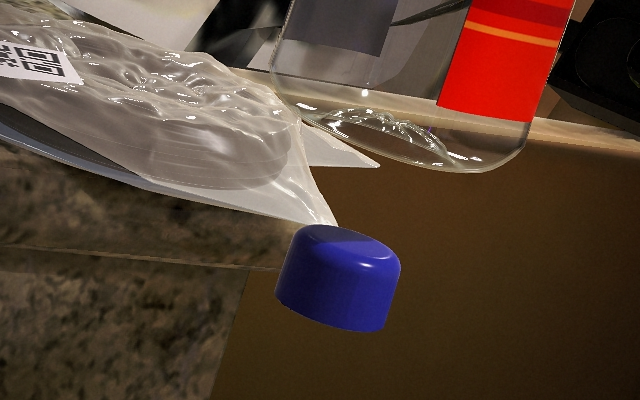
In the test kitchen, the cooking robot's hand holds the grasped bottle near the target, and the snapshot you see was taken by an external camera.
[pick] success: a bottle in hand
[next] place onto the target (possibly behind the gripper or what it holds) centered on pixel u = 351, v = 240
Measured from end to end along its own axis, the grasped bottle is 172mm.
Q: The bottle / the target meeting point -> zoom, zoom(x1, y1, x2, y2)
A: zoom(250, 0, 590, 340)
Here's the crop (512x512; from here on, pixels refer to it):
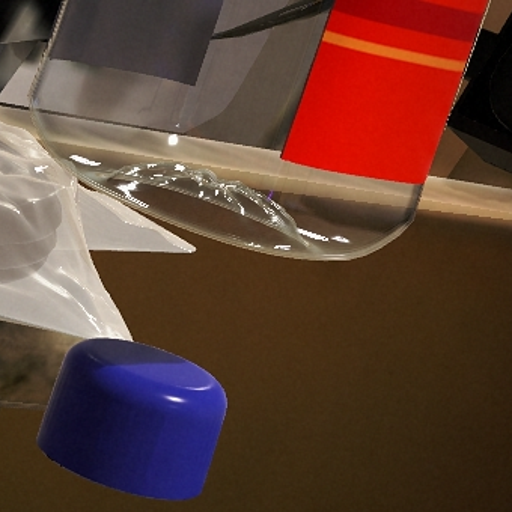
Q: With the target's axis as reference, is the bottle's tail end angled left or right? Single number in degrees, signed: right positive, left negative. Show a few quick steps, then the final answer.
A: Bottom at (202, 216)
30 mm back along its center line: (256, 56)
If it were straight, that would be at (253, 56)
The difference has a component of 2.5 px right
At about 5.7 px/mm, that's 2.5 / 5.7 = 0.4 mm
Its tail end leans asin(0.4 / 30) = 1° that way, so its bottom points left
Answer: +1
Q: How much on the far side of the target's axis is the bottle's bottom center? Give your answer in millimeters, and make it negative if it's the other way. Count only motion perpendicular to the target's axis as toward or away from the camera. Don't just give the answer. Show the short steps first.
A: Bottom at (202, 216), target at (152, 362)
Gap along the axis ≈ 28.1 mm
Pushed straight on, it lands at (154, 362)
Its miss has a component of 0.9 px away from the camera
Scale that way ≈ 1.43 px/mm
Offset = 0.9 / 1.43 = 0.6 mm
Answer: +0.6
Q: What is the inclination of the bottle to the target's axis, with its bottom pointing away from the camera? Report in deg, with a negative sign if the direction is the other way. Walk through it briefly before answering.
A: If it were straight, the bottle would be seen about 78° from end-on
It's seen about 82° from end-on
Its tail end leans 82 - 78 = 4° away from the camera, so its bottom points towards the camera
Answer: -4
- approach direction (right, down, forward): [-0.29, 0.92, 0.24]
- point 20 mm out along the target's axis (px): (186, 258)
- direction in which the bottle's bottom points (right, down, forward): [-0.32, 0.93, 0.17]
